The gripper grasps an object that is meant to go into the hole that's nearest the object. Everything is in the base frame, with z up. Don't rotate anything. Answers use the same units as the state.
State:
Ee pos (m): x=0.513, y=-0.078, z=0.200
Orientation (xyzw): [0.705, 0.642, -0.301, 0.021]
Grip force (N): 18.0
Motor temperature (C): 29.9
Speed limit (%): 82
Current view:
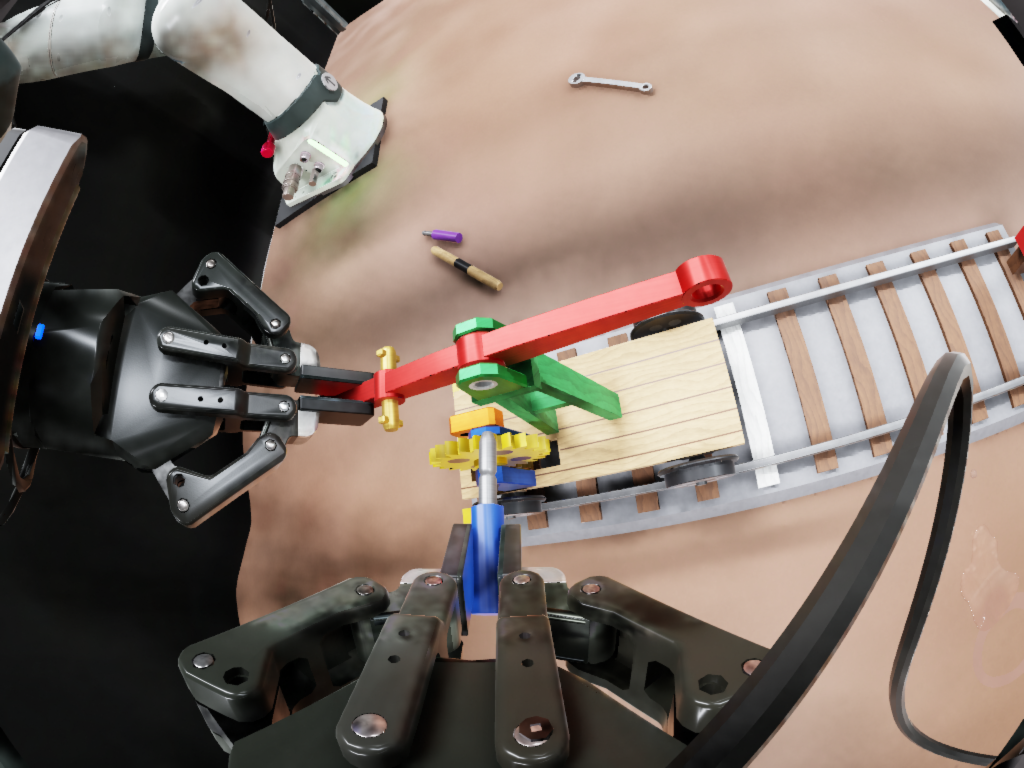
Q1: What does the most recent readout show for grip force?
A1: 18.0 N
